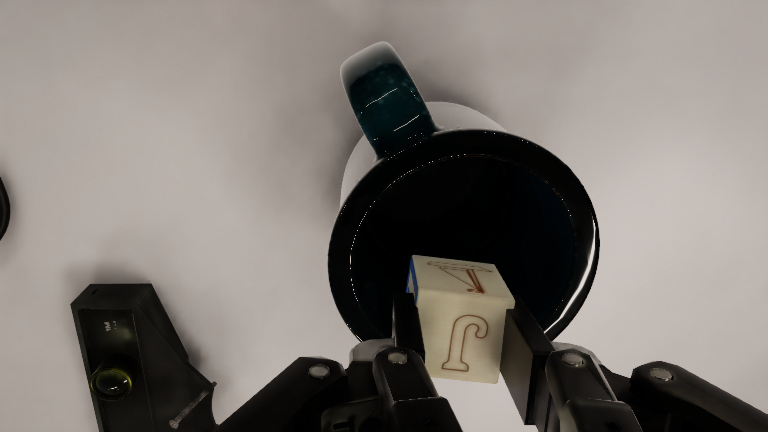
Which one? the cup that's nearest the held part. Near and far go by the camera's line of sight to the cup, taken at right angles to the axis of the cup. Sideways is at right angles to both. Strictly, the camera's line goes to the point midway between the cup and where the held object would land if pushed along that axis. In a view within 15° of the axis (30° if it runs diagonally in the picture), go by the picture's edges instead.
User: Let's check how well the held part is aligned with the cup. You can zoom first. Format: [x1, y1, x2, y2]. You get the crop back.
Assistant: [220, 2, 650, 432]
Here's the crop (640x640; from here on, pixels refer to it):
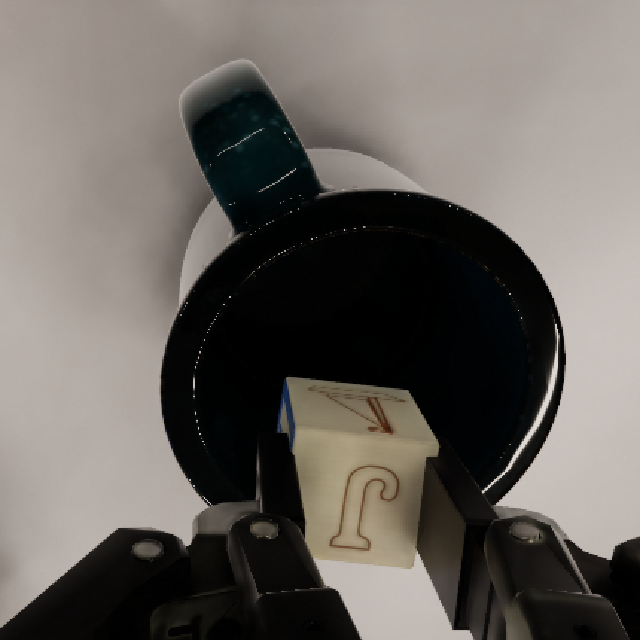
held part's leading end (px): (337, 438)
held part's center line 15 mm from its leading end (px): (345, 467)
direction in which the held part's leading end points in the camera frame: [-0.01, -0.28, 0.96]
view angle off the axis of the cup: 29°
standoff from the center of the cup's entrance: 12.6 mm
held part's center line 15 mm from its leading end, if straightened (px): (348, 473)
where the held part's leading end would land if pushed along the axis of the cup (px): (328, 413)

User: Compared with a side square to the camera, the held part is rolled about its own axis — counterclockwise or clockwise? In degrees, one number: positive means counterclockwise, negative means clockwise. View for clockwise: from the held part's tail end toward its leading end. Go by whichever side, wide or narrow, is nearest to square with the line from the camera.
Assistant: -25

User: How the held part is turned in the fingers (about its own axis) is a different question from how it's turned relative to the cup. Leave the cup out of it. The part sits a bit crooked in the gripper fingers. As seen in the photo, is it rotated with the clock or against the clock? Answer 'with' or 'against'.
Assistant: with

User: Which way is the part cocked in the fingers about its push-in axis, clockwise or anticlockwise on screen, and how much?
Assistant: clockwise, 5°

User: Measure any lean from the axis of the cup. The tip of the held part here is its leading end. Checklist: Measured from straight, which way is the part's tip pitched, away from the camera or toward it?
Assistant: The tip is pitched 5° away from the camera.

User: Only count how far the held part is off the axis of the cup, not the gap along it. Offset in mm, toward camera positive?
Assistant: -1.6 mm

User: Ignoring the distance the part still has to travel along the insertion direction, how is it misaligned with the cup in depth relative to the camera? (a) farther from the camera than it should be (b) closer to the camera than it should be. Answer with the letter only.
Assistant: a
